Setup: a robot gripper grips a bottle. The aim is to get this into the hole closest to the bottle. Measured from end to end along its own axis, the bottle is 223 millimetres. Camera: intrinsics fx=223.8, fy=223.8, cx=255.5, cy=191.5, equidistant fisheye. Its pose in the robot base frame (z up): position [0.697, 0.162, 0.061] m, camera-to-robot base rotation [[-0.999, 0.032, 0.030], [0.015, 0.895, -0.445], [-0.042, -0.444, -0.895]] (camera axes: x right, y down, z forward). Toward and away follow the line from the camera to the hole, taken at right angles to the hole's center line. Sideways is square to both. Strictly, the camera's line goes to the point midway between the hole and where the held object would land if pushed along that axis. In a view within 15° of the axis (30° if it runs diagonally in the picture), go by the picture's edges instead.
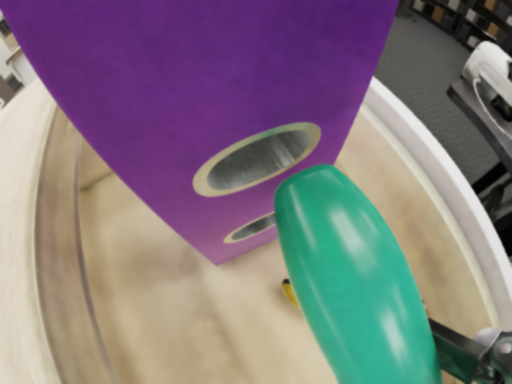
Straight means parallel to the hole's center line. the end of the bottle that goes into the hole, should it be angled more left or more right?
left
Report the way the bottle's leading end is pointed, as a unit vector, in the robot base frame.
[0.39, -0.90, 0.17]
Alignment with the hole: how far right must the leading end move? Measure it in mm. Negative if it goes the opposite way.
-10.3
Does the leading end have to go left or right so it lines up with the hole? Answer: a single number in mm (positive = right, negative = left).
-10.3
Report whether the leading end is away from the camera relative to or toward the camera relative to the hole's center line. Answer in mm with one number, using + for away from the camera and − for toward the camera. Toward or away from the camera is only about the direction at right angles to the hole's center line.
6.8
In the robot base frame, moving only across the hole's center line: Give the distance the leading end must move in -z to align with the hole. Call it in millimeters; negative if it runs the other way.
-2.9
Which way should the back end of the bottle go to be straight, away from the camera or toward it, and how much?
Toward the camera, 8.9 degrees.
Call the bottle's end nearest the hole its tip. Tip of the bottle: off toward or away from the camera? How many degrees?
Toward, 8.9°
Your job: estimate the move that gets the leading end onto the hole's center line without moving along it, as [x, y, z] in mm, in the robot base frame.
[10.9, 5.0, 2.9]
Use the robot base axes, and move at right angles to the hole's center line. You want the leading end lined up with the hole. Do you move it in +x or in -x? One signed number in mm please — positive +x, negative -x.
10.9
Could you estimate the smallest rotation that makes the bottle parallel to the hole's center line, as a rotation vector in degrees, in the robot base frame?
[9, 4, 1]
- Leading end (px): (301, 173)
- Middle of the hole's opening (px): (261, 161)
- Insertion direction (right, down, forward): [-0.43, -0.80, 0.42]
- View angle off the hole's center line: 59.1 deg
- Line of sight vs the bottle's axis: 76.0 deg
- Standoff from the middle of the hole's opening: 10.4 mm
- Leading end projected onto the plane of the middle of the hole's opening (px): (288, 154)
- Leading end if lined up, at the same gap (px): (274, 182)
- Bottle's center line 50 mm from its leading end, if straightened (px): (371, 289)
